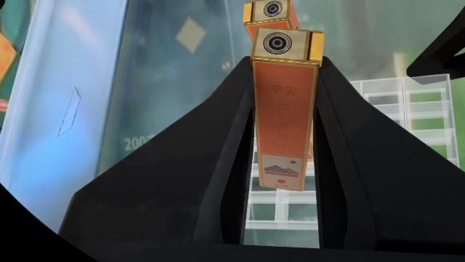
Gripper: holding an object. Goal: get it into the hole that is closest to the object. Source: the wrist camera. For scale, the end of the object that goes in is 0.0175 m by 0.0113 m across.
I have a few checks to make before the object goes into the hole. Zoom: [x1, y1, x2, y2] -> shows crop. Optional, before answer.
[200, 90, 360, 250]
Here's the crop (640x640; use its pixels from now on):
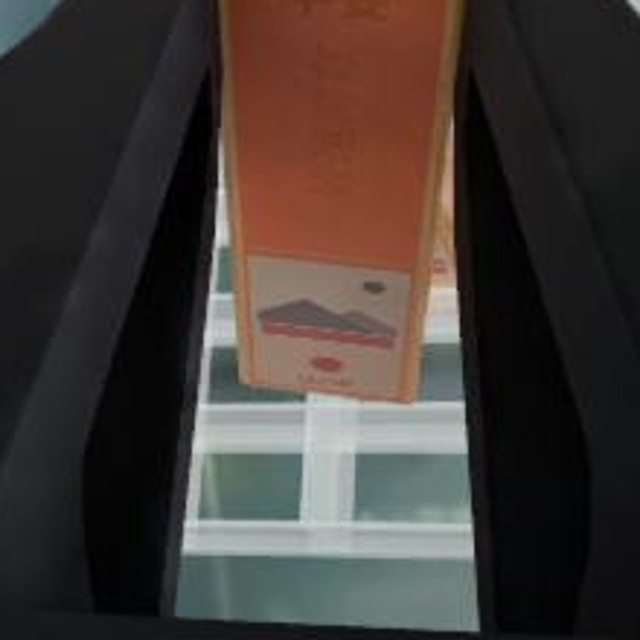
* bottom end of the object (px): (332, 346)
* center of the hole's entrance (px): (390, 464)
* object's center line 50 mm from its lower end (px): (340, 79)
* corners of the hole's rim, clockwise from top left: (312, 409), (473, 408), (471, 522), (306, 520)
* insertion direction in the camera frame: [0.31, 0.41, 0.86]
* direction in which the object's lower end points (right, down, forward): [0.08, 0.50, 0.86]
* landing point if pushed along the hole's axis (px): (388, 429)

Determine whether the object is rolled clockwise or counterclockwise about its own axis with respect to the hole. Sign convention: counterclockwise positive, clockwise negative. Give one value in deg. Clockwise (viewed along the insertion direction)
-4

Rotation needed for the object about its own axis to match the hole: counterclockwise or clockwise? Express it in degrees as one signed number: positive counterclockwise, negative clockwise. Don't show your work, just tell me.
4

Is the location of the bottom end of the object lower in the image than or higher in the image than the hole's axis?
higher

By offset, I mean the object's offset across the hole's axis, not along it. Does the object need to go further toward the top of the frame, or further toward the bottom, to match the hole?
Further toward the bottom

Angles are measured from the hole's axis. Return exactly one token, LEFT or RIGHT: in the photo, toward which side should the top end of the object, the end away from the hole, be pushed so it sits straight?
LEFT

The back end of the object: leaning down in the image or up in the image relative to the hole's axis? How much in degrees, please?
up, 4°

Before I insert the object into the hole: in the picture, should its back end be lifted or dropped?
Dropped
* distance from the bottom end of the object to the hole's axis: 0.004 m
